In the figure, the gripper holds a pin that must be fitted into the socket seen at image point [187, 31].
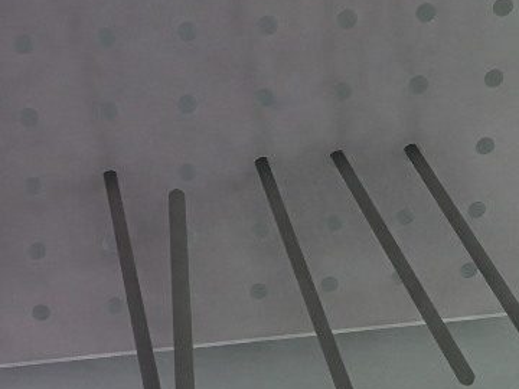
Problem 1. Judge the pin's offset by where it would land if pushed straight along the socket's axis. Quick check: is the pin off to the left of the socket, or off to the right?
It's off to the left.
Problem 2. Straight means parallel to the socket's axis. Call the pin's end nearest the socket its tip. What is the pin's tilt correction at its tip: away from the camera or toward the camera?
The tip needs 11° away from the camera.
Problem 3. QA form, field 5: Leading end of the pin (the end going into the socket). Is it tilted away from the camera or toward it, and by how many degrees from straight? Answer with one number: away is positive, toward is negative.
-11°
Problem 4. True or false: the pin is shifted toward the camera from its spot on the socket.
False
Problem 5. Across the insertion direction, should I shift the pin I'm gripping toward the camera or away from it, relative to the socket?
I should shift it toward the camera.
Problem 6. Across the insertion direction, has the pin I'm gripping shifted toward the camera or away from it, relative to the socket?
It has shifted away from the camera.
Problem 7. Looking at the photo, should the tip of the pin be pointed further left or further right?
It should be pointed further left.
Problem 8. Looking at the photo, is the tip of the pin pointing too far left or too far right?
It's pointing too far right.
